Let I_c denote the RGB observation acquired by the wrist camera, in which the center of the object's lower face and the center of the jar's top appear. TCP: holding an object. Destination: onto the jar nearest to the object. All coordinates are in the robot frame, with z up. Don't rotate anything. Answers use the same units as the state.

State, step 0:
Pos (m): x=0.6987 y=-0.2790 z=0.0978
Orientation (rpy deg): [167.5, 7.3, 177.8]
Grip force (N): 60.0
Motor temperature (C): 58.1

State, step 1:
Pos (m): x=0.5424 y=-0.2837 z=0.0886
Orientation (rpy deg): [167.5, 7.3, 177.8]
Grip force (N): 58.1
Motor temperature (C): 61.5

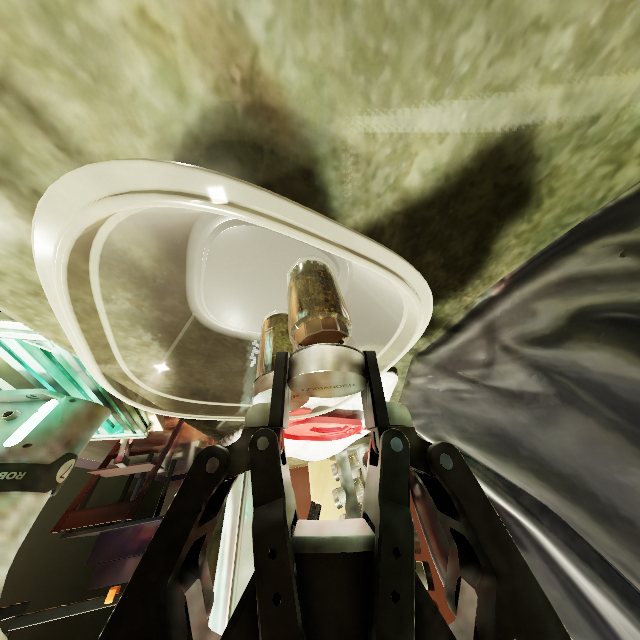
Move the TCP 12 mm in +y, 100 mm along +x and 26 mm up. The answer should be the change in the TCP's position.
x=0.1000 y=0.0120 z=0.0260

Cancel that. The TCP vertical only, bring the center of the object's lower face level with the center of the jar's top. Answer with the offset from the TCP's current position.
x=0.0000 y=0.0000 z=-0.0066

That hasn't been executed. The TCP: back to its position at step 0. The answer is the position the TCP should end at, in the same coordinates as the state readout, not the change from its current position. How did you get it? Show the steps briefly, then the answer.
Now at x=0.5424 y=-0.2837 z=0.0886
Move by x=0.1563 y=0.0047 z=0.0092
x: 0.5424 + 0.1563 = 0.6987
y: -0.2837 + 0.0047 = -0.2790
z: 0.0886 + 0.0092 = 0.0978
=> x=0.6987 y=-0.2790 z=0.0978
